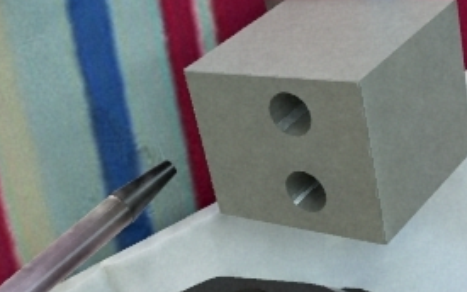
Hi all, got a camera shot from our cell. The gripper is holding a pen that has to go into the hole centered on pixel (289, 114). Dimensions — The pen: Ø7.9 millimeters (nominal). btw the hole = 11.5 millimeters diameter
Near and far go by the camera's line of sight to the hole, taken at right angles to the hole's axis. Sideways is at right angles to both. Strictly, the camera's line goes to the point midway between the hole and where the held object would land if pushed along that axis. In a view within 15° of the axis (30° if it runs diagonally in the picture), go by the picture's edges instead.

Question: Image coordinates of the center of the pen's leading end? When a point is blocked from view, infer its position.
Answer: (173, 164)

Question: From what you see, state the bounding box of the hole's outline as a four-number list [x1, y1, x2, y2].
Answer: [269, 92, 311, 136]

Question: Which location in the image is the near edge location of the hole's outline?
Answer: (304, 103)

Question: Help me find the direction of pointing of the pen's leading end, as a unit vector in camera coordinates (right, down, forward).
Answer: [0.70, -0.57, 0.42]

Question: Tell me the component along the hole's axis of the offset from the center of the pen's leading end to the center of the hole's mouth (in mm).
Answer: 26.9 mm

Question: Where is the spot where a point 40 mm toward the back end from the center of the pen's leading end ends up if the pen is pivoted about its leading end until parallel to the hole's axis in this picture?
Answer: (51, 259)

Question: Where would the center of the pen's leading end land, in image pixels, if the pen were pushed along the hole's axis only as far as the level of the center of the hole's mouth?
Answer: (241, 112)

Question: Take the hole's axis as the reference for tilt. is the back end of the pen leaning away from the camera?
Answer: yes

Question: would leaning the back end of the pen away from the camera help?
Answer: no

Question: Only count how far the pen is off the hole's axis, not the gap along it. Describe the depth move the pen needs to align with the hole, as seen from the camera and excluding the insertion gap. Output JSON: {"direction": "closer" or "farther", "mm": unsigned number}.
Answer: {"direction": "closer", "mm": 12.1}

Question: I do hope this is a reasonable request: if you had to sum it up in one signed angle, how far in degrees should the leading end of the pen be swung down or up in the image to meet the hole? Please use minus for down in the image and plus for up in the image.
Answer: -2°

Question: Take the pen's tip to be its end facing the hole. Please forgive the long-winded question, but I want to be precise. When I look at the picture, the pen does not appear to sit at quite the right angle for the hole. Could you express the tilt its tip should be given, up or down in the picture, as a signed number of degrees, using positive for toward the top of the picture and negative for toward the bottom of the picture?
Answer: -2°
